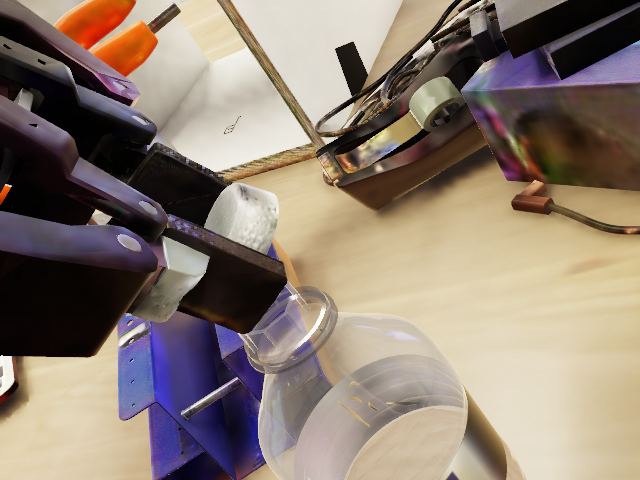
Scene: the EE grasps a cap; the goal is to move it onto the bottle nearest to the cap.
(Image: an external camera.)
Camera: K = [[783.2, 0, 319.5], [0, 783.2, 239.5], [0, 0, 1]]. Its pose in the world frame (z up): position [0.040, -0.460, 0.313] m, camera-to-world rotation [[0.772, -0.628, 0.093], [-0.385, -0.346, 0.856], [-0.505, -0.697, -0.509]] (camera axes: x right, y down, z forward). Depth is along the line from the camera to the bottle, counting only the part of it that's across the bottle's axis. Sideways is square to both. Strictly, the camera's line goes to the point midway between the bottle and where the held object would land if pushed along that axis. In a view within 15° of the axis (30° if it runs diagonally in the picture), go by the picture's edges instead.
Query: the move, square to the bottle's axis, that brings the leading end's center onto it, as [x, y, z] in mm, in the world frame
[-10.5, -8.0, 0.0]
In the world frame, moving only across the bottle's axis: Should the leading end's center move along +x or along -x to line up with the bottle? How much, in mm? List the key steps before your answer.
Move right ≈ -10.4 mm, along [1.00, -0.01, 0.00]
Move to the far side ≈ -8.0 mm, along [0.01, 1.00, 0.00]
x: -10.4 × 1.0 + -8.0 × 0.01 = -10.5 mm
=> -x, 10.5 mm
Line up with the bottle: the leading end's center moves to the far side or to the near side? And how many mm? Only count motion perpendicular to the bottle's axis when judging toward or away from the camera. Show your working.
Leading end at (255, 237), bottle at (263, 307)
Gap along the axis ≈ 14.8 mm
Pushed straight on, it lands at (283, 272)
Its miss has a component of 14.8 px to the far side
Scale that way ≈ 1.84 px/mm
Offset = 14.8 / 1.84 = 8.0 mm
=> Near side, 8.0 mm
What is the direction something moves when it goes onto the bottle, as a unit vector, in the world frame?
[0.00, 0.00, -1.00]
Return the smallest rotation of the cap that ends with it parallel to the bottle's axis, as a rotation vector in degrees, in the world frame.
[4, 29, 0]
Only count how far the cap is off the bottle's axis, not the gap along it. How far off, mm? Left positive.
-10.4 mm
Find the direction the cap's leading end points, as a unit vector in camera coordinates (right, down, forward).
[0.84, 0.32, 0.43]
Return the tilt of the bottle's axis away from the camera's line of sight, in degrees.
58°
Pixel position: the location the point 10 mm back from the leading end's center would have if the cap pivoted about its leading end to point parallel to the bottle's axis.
(235, 211)
